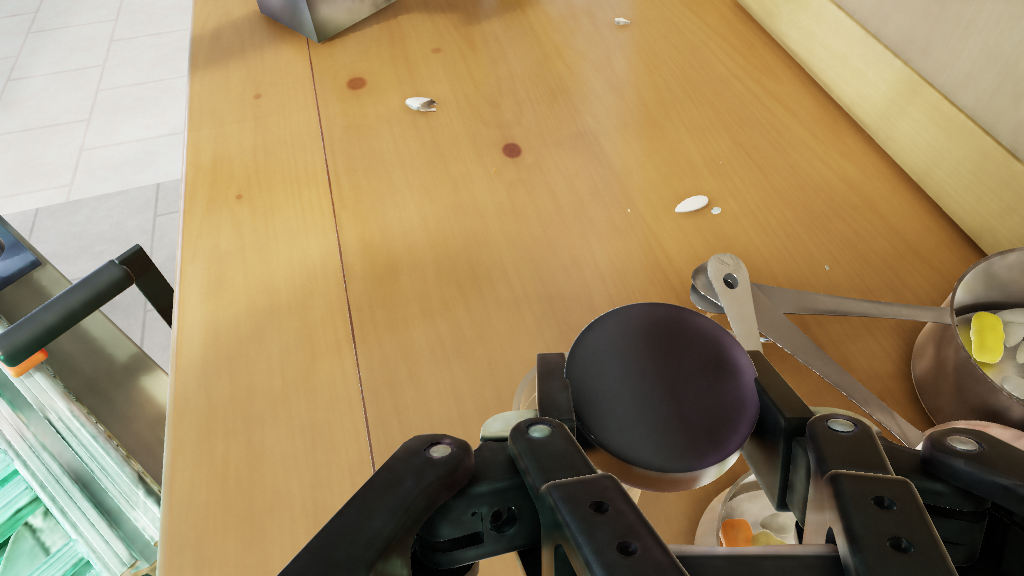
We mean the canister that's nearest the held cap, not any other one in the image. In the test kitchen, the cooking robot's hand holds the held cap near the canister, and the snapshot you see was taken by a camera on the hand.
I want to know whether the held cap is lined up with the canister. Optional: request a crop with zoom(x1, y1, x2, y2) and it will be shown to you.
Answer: zoom(360, 56, 880, 576)
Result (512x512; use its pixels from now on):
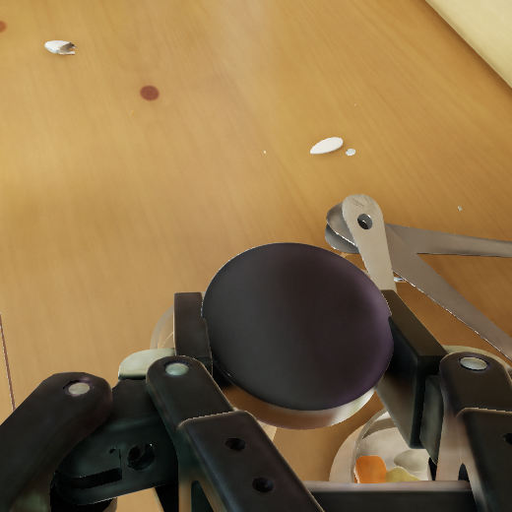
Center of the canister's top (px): [219, 348]
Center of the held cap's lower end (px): [289, 342]
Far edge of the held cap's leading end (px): [299, 269]
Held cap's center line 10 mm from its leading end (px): [295, 321]
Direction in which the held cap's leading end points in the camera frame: [0.04, 0.61, 0.79]
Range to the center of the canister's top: 18.0 cm
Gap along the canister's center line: 18.3 mm
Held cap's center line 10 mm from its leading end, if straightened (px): [295, 321]
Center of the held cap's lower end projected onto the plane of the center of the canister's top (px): [280, 375]
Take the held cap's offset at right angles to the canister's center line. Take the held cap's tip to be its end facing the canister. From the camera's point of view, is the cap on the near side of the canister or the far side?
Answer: The near side.
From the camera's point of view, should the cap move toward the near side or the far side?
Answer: Toward the far side.
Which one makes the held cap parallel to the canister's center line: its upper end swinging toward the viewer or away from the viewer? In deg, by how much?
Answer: Away, 1°
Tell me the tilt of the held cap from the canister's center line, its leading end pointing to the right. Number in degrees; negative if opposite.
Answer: 0
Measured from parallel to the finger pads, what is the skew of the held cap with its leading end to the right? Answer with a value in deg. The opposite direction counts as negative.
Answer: 0
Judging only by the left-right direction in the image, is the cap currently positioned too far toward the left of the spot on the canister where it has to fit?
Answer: No
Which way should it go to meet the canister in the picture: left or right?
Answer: Left
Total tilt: 1°
